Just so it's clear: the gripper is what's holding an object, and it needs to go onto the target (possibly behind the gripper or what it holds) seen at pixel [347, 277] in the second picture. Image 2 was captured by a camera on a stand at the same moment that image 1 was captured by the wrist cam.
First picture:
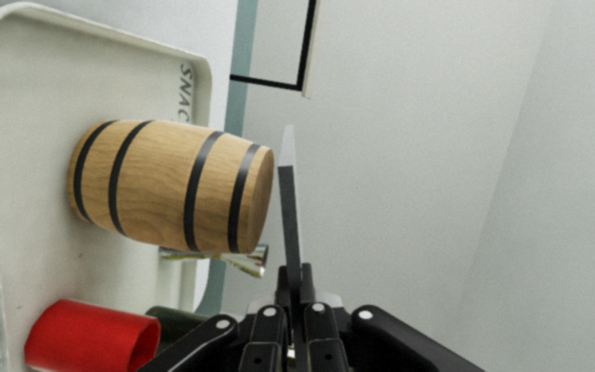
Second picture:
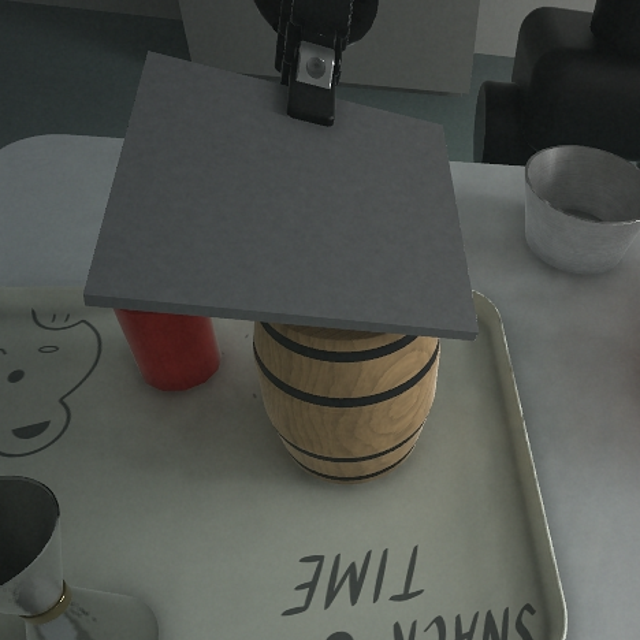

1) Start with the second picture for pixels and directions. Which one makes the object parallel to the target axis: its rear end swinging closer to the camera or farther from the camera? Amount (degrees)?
8° farther

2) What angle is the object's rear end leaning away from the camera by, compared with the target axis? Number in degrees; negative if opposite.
-8

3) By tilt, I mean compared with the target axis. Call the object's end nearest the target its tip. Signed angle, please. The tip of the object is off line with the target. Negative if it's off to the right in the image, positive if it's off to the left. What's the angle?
13°

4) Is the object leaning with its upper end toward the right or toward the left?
Its upper end is leaning toward the right.

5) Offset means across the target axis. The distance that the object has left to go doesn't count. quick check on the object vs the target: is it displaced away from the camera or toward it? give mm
away from the camera, 23.2 mm

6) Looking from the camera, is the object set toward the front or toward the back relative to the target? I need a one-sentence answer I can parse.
It is set toward the back.

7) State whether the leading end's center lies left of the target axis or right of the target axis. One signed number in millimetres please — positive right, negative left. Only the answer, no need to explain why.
-15.4

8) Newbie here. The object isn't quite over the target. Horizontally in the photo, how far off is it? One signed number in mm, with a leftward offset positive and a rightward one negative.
+15.4 mm
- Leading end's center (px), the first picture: [291, 241]
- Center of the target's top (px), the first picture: [261, 201]
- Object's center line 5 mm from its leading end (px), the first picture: [298, 241]
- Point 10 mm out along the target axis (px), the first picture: [275, 203]
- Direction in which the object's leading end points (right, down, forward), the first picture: [-1.00, 0.07, 0.01]
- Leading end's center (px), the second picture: [306, 198]
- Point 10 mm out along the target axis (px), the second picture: [347, 261]
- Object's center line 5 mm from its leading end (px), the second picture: [308, 190]
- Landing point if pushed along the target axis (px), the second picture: [311, 246]
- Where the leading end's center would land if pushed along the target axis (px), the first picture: [251, 233]
